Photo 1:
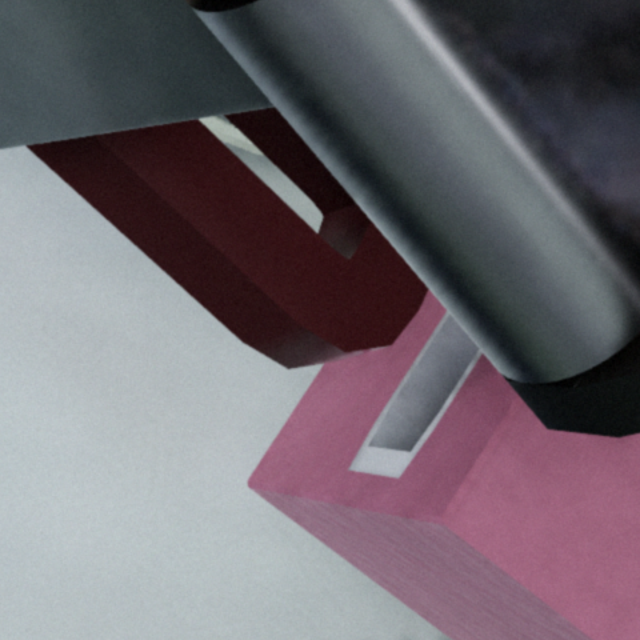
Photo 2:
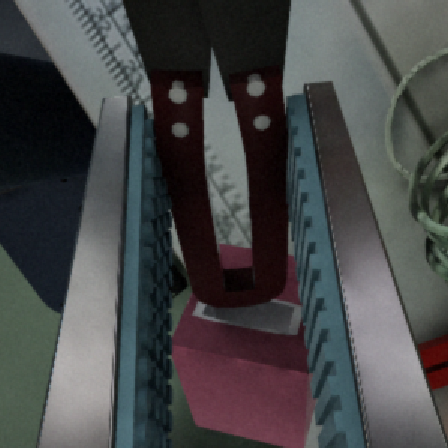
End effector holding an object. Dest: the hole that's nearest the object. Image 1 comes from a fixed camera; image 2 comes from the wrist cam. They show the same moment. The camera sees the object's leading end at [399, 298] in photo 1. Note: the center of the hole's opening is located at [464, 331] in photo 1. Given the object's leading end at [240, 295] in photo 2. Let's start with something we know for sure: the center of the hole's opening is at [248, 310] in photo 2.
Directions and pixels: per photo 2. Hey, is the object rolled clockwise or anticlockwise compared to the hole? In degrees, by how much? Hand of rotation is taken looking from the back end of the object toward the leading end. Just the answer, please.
20.4° anticlockwise
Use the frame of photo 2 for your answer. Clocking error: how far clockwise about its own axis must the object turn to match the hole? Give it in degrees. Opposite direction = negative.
20.4
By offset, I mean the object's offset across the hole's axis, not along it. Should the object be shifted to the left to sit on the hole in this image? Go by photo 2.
No
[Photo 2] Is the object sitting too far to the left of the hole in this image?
Yes
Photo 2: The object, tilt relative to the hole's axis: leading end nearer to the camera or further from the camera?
Further
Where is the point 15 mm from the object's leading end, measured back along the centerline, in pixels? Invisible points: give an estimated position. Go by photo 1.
[282, 185]
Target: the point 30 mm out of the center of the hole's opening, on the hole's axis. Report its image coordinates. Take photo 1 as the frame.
[206, 118]
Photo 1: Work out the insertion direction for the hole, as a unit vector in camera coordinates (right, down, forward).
[0.72, 0.58, 0.38]
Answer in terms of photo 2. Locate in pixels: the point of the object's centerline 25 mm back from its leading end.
[234, 238]
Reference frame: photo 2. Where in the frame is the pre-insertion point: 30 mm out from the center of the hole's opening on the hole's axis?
[240, 235]
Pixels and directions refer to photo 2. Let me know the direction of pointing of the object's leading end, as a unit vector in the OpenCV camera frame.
[0.03, 0.57, 0.82]
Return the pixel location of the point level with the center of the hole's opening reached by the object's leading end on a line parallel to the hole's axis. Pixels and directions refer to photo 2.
[242, 310]
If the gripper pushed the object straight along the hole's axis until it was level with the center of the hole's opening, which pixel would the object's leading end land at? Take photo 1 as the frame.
[456, 345]
